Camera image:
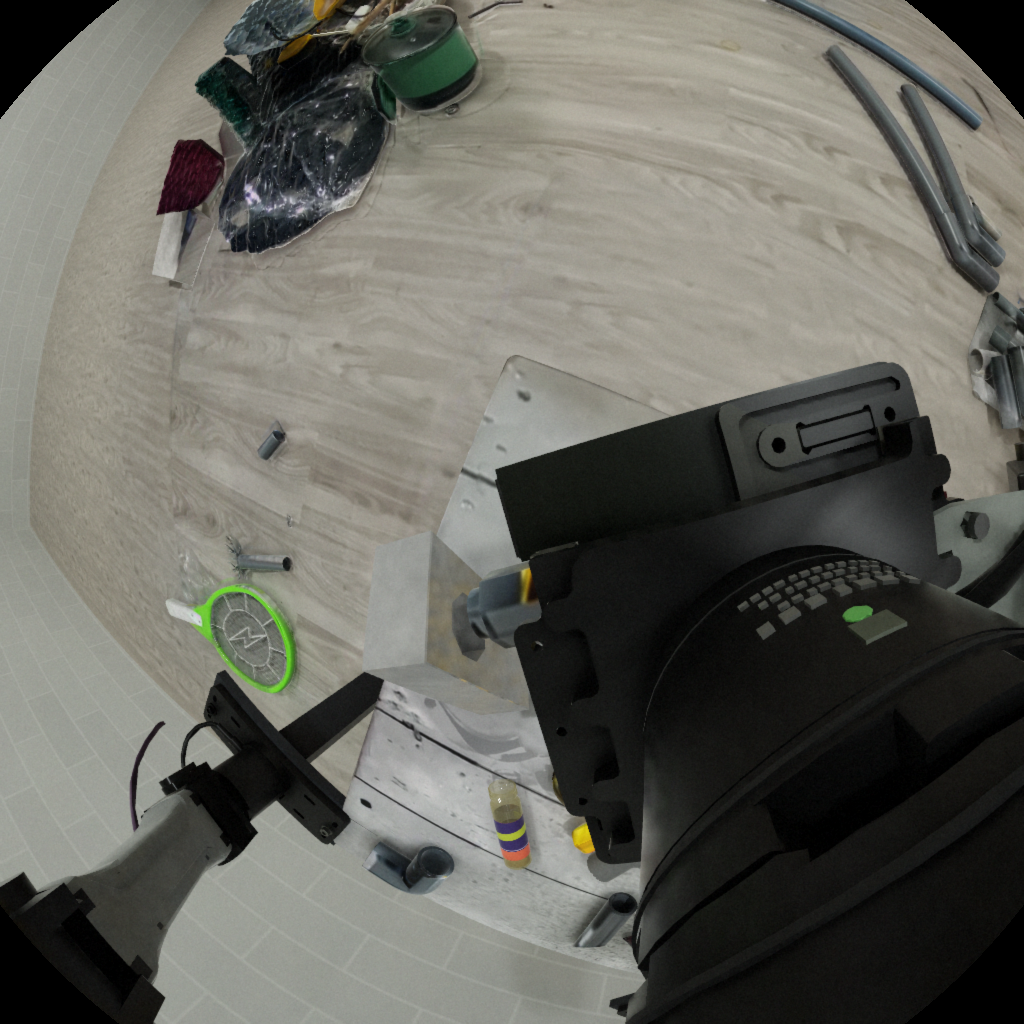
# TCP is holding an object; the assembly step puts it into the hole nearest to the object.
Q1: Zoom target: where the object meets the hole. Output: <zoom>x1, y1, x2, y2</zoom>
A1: <zoom>330, 450, 580, 700</zoom>
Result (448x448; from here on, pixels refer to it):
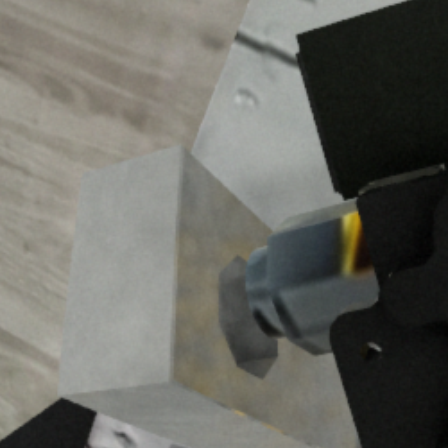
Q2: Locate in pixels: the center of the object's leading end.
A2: (268, 293)
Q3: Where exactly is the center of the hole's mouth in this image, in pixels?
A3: (250, 317)
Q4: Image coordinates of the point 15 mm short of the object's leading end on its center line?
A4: (329, 280)
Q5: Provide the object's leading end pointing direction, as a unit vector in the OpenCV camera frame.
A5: [-0.91, 0.28, 0.29]
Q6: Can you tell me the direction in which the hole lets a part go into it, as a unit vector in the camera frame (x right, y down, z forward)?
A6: [-0.92, 0.27, 0.29]
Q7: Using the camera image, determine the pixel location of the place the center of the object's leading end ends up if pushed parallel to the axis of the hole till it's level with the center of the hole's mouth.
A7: (209, 305)
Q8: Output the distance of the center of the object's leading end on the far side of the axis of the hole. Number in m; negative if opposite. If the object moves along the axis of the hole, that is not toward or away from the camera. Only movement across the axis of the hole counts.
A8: -0.020
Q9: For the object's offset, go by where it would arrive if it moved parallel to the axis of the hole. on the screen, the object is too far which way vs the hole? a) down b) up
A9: b
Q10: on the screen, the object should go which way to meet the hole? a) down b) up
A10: a
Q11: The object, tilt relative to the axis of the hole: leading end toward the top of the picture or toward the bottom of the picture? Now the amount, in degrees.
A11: 1° down
